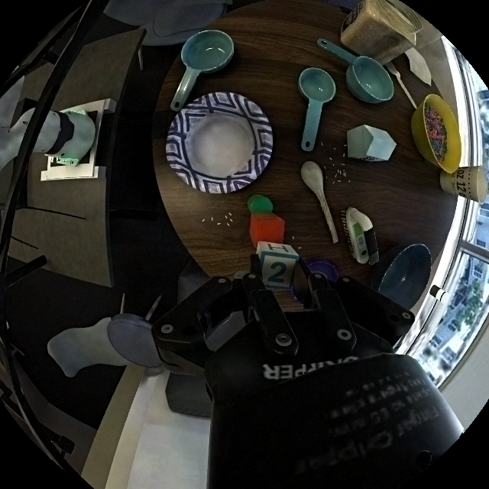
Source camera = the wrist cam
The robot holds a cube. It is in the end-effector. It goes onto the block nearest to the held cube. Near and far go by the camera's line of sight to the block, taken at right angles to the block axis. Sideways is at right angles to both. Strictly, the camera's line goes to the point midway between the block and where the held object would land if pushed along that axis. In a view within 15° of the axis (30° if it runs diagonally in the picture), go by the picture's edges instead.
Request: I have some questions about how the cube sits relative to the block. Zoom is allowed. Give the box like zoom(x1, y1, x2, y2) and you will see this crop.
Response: zoom(210, 200, 310, 300)
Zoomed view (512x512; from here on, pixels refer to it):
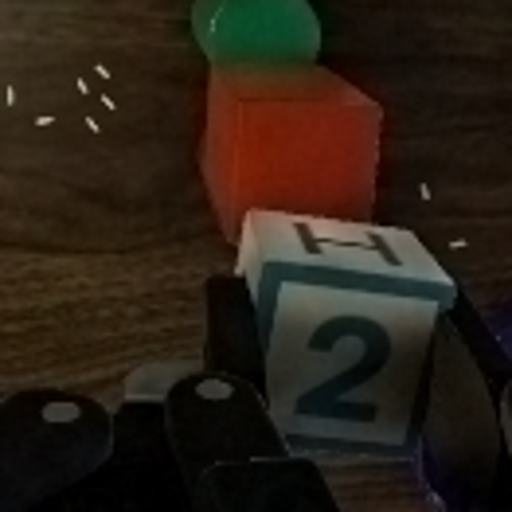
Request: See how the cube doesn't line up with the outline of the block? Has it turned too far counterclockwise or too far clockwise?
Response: clockwise
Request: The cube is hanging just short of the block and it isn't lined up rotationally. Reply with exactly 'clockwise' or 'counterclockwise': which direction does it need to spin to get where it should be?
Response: counterclockwise
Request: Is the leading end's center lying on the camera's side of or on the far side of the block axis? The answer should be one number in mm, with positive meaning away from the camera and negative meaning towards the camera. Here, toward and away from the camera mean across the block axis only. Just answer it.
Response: 13
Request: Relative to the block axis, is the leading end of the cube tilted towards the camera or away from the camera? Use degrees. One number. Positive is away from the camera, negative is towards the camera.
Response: 2
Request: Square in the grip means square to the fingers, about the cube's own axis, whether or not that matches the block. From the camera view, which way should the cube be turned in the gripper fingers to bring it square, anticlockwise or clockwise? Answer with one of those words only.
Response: anticlockwise
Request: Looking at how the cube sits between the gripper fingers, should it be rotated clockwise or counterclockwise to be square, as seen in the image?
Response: Counterclockwise
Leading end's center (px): [315, 298]
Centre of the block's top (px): [305, 174]
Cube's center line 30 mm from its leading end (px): [343, 366]
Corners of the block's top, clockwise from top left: [236, 97], [384, 104], [370, 247], [227, 243]
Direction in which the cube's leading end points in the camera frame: [-0.02, -0.28, 0.96]
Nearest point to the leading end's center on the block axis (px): [331, 209]
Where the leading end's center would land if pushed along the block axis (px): [291, 253]
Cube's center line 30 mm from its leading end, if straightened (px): [350, 368]
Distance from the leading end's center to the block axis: 17 mm
